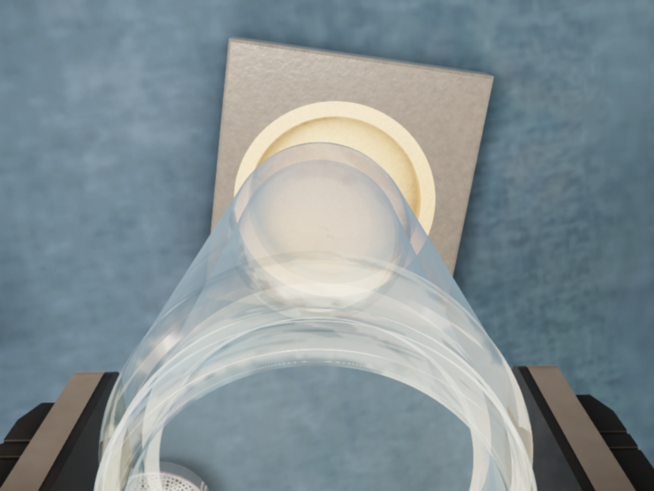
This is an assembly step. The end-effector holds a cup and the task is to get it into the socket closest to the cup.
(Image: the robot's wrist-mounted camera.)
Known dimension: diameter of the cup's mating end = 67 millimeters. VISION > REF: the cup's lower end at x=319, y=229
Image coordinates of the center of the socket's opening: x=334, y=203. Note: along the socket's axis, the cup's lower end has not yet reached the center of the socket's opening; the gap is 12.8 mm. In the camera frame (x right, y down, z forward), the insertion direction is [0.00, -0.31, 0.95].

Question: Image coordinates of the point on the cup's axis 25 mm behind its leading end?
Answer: x=319, y=245
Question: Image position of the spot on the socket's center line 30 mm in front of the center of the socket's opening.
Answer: x=335, y=224
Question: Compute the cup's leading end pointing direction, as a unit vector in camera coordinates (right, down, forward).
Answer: [-0.01, -0.24, 0.97]
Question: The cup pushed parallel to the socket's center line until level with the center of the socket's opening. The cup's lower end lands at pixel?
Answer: x=319, y=219
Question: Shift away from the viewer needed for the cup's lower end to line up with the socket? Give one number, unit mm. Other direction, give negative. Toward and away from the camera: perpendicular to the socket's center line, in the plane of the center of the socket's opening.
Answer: -6.9
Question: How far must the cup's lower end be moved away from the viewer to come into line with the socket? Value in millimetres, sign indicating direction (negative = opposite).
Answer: -6.9
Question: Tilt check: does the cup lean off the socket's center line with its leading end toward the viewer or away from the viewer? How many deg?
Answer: Away, 4°
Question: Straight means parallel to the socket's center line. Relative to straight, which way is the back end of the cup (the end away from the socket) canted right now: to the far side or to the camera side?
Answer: Camera side
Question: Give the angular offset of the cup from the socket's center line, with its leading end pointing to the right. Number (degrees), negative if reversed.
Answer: -1
